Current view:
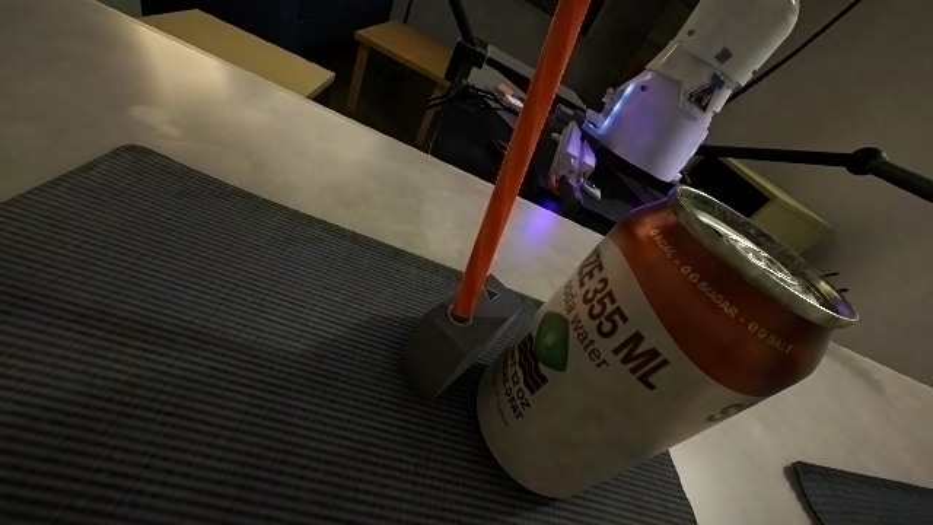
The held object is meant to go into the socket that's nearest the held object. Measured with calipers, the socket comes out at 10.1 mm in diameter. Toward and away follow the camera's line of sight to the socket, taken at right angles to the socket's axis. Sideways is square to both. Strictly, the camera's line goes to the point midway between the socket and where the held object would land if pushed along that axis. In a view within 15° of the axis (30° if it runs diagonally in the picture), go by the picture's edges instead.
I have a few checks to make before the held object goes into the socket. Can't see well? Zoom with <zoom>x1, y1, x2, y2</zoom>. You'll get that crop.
<zoom>390, 230, 540, 380</zoom>
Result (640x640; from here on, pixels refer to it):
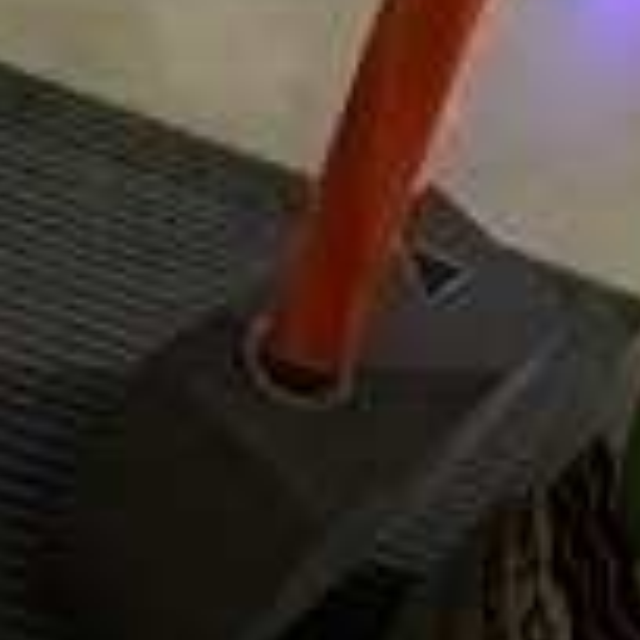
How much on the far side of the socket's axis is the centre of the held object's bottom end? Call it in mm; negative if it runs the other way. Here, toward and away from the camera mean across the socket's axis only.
-0.1
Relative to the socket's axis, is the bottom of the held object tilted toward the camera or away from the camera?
Toward
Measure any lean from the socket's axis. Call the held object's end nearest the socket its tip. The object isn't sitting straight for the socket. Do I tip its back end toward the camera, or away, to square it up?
Toward
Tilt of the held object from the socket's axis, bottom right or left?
Right
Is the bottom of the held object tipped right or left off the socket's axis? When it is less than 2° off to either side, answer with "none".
Right
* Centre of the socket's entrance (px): [299, 358]
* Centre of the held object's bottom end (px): [306, 346]
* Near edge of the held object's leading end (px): [290, 364]
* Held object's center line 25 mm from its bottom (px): [389, 120]
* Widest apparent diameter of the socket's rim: 104 px
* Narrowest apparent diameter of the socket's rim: 72 px
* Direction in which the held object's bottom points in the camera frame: [-0.30, 0.87, 0.38]
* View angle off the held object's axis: 60°
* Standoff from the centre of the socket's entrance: 2.0 mm
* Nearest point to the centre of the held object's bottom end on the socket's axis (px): [307, 346]
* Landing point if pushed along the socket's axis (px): [297, 358]
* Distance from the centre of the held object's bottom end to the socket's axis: 0.2 mm
